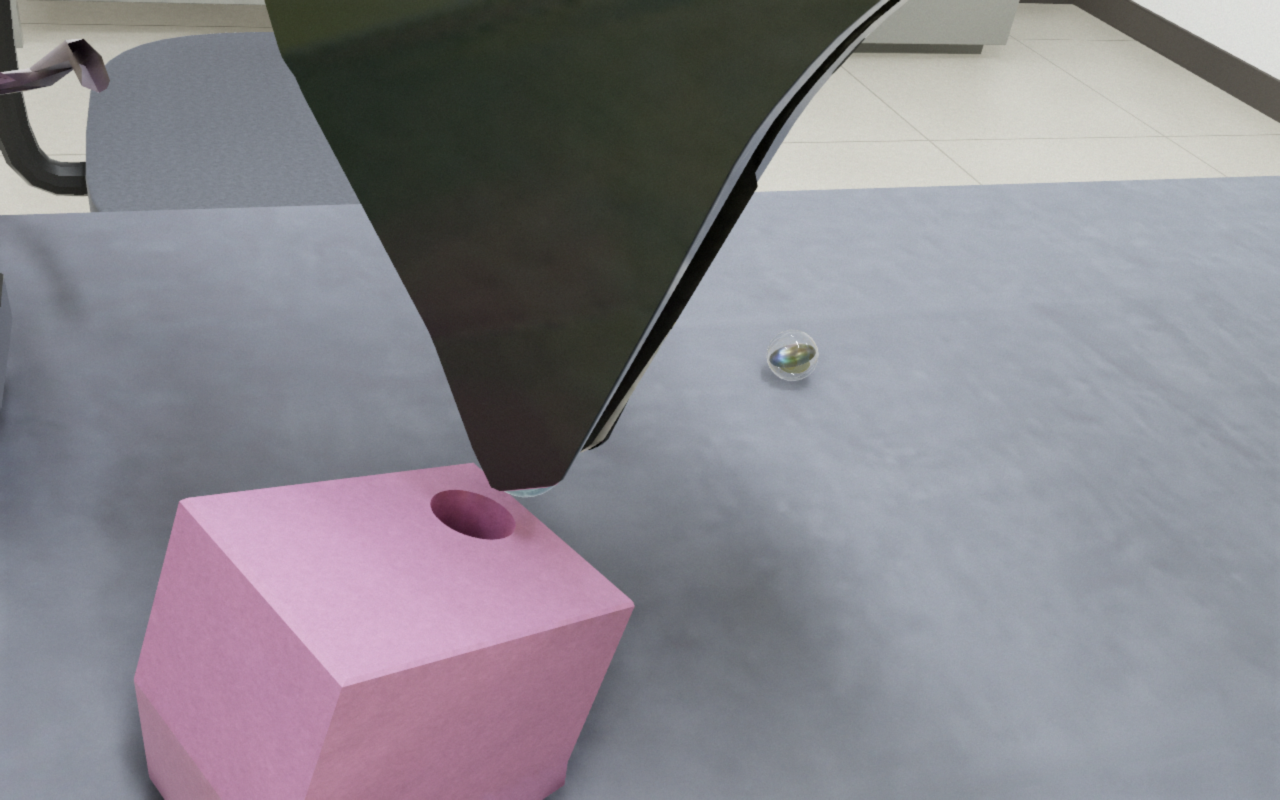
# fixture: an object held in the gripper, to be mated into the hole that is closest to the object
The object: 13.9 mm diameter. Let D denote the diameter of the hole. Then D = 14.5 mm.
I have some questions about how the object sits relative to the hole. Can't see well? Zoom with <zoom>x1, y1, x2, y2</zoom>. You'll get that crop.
<zoom>420, 410, 720, 710</zoom>
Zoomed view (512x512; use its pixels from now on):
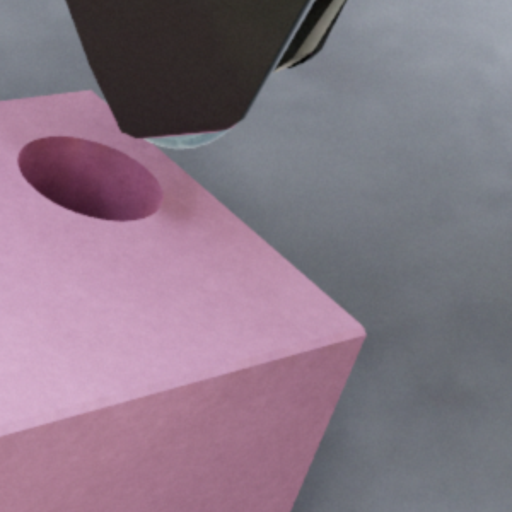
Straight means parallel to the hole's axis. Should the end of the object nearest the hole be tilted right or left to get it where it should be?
left
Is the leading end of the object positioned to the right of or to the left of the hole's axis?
right
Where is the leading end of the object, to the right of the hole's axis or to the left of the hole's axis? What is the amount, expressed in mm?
right, 5.8 mm
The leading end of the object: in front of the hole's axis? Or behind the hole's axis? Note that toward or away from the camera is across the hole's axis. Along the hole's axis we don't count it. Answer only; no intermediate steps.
behind
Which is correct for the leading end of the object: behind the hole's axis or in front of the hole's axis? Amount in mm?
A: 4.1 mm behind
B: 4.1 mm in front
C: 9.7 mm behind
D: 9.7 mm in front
A
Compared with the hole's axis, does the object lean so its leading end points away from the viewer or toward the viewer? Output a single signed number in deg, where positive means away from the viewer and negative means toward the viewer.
-2.9
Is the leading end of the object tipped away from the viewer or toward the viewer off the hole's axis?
toward
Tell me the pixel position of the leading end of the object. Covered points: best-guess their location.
(168,141)
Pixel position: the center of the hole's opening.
(91,177)
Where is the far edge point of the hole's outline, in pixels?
(104,144)
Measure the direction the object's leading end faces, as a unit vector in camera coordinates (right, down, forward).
[-0.20, 0.93, 0.32]
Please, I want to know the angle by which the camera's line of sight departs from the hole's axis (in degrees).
61.3°
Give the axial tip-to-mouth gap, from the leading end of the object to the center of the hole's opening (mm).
4.4 mm
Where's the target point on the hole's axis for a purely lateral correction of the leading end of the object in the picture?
(104,139)
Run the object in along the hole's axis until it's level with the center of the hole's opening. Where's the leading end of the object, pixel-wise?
(154,178)
